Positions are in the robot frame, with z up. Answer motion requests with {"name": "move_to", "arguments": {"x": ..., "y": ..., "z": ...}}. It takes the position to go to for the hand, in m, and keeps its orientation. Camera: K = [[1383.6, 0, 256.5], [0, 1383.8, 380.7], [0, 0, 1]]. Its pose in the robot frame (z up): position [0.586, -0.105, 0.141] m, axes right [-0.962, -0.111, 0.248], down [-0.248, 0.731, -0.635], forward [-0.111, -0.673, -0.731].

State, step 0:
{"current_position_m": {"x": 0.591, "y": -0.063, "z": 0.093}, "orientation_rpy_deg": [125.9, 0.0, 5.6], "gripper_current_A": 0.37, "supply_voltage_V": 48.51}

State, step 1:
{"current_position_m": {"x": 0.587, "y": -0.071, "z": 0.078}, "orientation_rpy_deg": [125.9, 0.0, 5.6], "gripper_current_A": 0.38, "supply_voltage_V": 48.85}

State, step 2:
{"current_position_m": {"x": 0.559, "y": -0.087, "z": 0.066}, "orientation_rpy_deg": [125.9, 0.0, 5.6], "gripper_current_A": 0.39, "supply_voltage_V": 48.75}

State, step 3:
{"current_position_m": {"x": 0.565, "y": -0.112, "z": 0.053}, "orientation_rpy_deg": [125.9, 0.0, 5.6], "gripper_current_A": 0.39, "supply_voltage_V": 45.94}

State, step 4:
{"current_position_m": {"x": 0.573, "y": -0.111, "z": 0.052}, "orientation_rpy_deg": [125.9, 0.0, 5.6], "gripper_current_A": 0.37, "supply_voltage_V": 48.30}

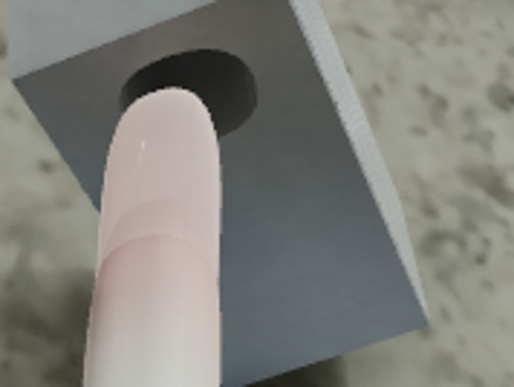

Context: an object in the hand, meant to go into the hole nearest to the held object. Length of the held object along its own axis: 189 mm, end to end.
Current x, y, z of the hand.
{"x": 0.573, "y": -0.111, "z": 0.052}
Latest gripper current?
0.37 A
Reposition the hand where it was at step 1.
{"name": "move_to", "arguments": {"x": 0.587, "y": -0.071, "z": 0.078}}
